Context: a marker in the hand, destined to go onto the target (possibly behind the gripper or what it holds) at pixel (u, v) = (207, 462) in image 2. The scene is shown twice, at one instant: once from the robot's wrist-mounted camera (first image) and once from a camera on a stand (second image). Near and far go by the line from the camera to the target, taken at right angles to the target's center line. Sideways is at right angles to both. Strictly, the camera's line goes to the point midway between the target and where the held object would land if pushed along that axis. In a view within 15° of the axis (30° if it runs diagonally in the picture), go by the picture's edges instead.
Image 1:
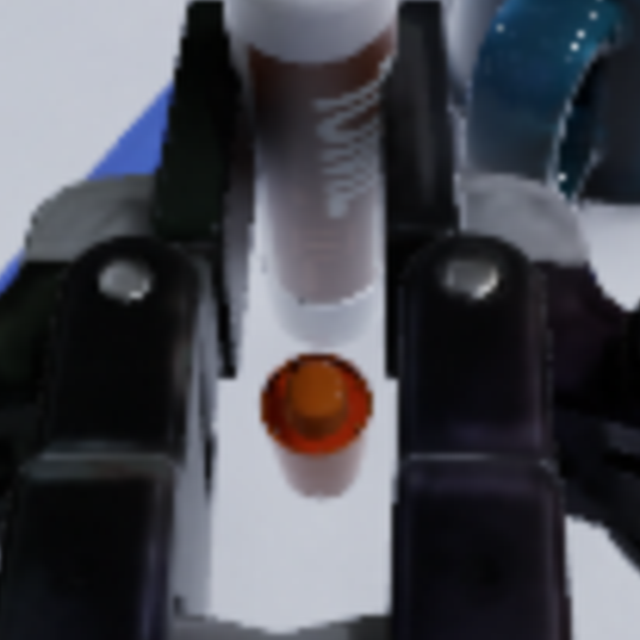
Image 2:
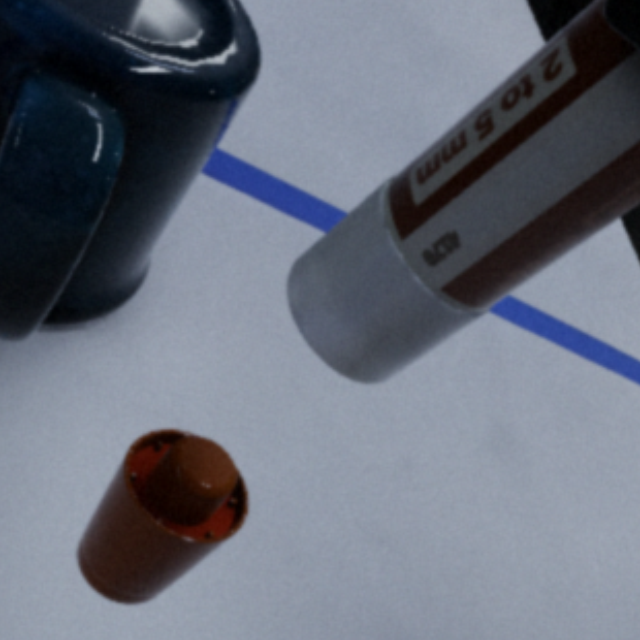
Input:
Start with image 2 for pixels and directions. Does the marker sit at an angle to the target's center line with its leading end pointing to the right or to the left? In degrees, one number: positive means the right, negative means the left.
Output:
-9
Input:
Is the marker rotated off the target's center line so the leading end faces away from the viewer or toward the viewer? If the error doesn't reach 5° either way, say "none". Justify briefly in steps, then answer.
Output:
If it were straight, the marker would be seen about 57° from end-on
It's seen about 54° from end-on
Its top leans 57 - 54 = 3° toward the viewer, so its leading end points away from the viewer
Answer: none
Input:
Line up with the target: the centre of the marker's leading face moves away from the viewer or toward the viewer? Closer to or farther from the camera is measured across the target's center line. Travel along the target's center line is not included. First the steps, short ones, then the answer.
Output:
Image 2: leading end at x=345, y=318, target at x=207, y=462
Image 1: leading end at x=326, y=289, target at x=315, y=386
Let g be the gap along the axis, d the offset away from image 2's camera, and s the offset to the right in image 2
s ≈ 1.6 mm
In image 2 it looks 23.6 mm out along the axis: 0.71 g + 0.7 d - 0.01 s = 23.6
In image 1 it looks 2.9 mm across the axis (right is positive): 0.92 d + 0.39 s = 2.9
Solving: g = 30.8 mm, d = 2.5 mm
Answer: Toward
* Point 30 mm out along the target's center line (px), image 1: x=306, y=290
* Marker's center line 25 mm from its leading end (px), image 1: x=323, y=219
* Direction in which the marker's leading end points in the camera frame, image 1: [0.01, 0.52, 0.86]
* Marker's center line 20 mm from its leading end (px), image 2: x=464, y=225
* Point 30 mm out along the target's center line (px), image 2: x=324, y=322
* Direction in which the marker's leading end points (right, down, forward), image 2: [-0.68, 0.41, 0.61]
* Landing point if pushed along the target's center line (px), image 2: x=224, y=460
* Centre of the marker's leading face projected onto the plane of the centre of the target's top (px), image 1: x=333, y=388
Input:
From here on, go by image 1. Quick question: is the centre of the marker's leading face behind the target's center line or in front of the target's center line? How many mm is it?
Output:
0.5 mm in front
